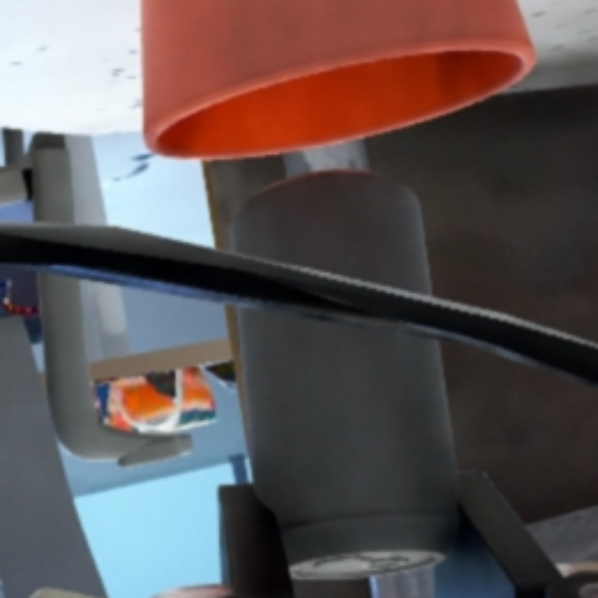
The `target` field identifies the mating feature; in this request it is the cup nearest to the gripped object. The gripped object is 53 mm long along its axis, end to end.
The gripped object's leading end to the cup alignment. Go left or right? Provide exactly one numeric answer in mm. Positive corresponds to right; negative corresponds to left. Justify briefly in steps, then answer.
Leading end at (322, 208), cup at (336, 110)
Gap along the axis ≈ 13.6 mm
Pushed straight in, it lands at (306, 116)
Its miss has a component of 31.2 px left
Scale that way ≈ 6.88 px/mm
Offset = 31.2 / 6.88 = 4.5 mm
=> 4.5
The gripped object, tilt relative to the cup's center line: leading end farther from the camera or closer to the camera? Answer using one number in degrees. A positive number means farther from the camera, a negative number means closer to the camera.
20
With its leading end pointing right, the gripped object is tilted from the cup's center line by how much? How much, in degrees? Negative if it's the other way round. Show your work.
Leading end at (322, 208)
50 mm back along its center line: (360, 542)
If it were straight, that would be at (382, 539)
The difference has a component of 19.3 px left
At about 7.07 px/mm, that's 19.3 / 7.07 = 2.7 mm
Its back end leans asin(2.7 / 50) = 3° that way, so its leading end points right
=> 3
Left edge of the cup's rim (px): (159, 149)
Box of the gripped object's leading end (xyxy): [230, 162, 415, 247]
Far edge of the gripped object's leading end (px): (328, 245)
